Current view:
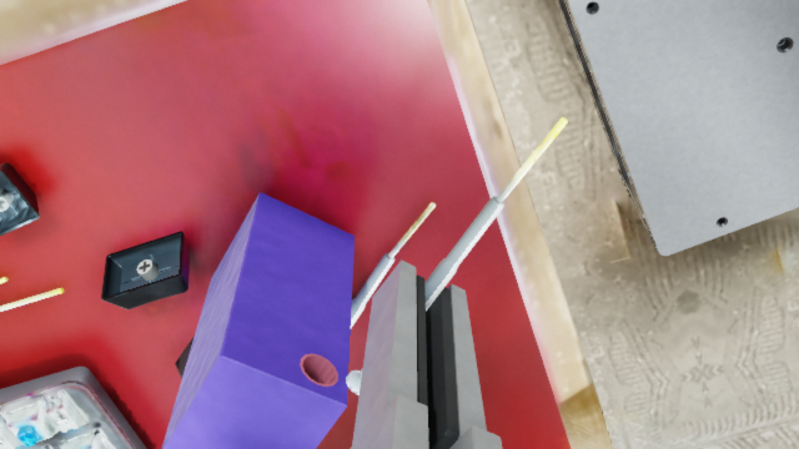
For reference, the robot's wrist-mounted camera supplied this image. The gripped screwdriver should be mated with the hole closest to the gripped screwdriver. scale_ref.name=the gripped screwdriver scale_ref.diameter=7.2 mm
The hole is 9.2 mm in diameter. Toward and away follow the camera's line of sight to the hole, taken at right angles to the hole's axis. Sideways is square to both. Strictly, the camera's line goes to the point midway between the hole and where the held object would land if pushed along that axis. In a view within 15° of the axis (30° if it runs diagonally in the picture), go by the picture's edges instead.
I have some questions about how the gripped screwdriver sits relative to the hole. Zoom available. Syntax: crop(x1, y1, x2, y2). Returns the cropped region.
crop(260, 279, 430, 449)
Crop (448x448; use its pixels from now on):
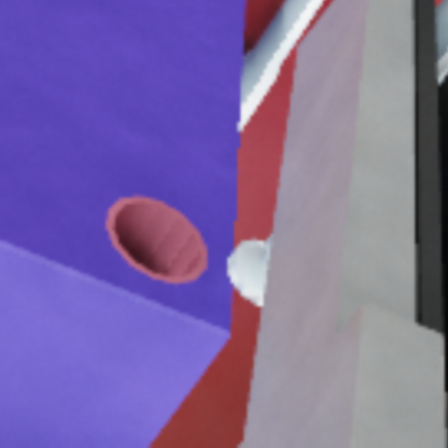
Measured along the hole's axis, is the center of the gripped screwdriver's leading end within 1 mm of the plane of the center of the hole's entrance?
yes
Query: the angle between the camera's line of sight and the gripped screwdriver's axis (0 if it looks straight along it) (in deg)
54°
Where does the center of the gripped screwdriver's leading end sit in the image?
(257, 282)
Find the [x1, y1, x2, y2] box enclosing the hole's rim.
[114, 202, 199, 277]
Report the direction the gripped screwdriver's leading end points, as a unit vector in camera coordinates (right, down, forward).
[-0.52, 0.73, 0.44]
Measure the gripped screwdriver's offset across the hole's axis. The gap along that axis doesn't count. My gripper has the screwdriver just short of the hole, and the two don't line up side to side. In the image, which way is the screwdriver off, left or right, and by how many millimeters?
Right, 10.1 mm
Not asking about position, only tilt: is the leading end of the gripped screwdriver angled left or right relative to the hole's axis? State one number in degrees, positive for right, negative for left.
-1
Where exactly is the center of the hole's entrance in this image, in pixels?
(157, 239)
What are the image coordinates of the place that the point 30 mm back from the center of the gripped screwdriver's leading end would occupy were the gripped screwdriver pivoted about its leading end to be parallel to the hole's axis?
(418, 63)
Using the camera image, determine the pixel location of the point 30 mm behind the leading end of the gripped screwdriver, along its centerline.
(425, 64)
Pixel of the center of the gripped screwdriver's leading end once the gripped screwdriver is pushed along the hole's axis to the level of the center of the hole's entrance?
(254, 285)
